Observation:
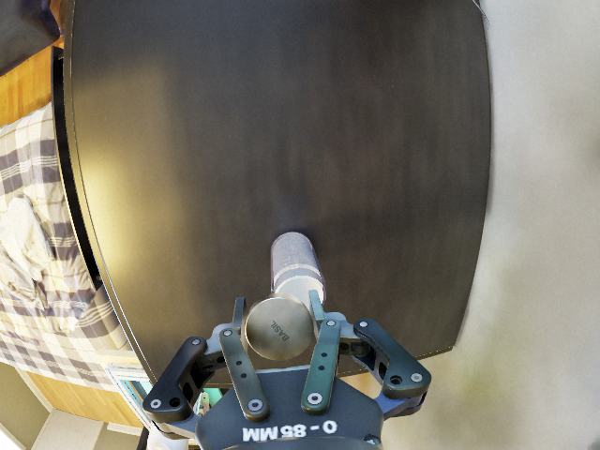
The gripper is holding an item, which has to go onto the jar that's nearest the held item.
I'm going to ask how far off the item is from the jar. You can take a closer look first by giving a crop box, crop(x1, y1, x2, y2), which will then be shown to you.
crop(200, 240, 350, 390)
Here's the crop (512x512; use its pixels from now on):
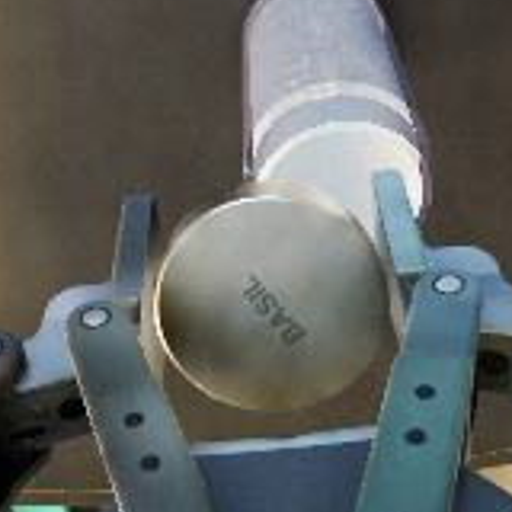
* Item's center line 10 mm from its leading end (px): (271, 302)

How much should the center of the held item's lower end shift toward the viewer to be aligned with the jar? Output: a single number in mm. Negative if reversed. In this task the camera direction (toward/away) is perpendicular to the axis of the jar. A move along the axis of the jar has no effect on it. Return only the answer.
3

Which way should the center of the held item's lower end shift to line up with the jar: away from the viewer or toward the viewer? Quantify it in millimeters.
Toward, 3 mm
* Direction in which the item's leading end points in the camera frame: [-0.07, 0.01, 1.00]
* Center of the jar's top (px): (338, 169)
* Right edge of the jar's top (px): (429, 158)

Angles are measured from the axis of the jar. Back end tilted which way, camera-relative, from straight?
Toward the camera.

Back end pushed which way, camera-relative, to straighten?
Away from the camera.
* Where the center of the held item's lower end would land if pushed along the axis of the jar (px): (265, 188)
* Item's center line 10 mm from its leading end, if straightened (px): (272, 318)
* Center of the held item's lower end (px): (270, 285)

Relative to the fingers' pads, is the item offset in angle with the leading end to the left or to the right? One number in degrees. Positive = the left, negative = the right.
0
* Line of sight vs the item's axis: 19 degrees
